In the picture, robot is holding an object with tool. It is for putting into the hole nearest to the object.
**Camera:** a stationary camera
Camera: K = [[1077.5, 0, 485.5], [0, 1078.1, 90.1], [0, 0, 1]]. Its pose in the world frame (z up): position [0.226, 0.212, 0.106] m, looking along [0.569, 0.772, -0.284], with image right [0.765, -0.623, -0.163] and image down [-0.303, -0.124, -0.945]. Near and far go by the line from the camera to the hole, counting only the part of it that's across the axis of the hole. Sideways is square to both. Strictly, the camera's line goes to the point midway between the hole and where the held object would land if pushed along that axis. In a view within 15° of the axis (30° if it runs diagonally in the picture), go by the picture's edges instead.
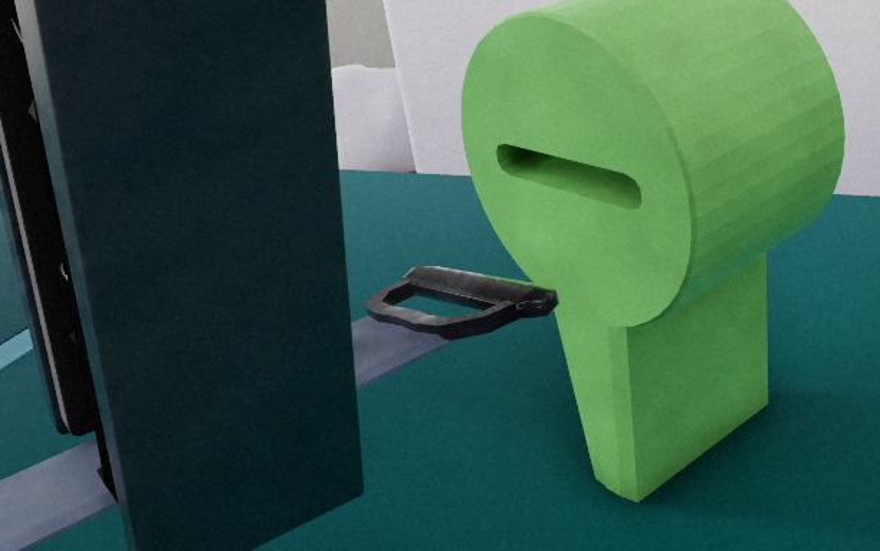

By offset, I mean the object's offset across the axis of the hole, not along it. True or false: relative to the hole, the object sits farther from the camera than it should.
False
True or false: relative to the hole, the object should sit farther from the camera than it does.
True
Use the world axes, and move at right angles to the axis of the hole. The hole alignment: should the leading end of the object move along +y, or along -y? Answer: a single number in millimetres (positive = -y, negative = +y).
-14.1
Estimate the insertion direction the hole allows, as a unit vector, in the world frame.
[1.00, 0.00, 0.00]
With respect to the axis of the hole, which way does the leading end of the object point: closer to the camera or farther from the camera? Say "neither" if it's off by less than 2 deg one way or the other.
neither
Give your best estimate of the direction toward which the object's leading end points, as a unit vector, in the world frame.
[1.00, -0.03, -0.01]
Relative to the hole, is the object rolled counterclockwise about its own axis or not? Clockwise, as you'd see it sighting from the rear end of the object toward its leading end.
Yes
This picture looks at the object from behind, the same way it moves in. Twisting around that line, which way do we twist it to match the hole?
Clockwise.
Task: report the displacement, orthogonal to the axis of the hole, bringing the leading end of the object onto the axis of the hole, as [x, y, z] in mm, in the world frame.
[0.0, 14.1, 1.0]
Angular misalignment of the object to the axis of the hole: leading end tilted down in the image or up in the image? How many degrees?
2 deg down
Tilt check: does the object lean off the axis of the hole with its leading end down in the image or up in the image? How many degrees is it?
2 deg down
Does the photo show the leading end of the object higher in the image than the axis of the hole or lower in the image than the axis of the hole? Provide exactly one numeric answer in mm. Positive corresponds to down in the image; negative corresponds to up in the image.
7.7
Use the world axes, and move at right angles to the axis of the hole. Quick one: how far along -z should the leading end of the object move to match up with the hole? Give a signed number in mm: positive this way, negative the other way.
-1.0
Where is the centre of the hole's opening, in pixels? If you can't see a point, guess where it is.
(563, 174)
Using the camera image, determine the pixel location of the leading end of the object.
(490, 282)
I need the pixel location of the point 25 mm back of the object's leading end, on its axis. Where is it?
(294, 377)
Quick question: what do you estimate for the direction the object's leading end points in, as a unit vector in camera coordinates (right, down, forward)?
[0.79, -0.28, 0.55]
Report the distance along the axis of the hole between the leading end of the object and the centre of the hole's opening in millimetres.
24.7 mm
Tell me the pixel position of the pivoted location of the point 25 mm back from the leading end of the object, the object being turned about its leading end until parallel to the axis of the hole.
(299, 383)
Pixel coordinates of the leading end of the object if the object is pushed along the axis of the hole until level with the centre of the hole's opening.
(640, 202)
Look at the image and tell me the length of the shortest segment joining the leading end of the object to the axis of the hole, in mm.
14.1
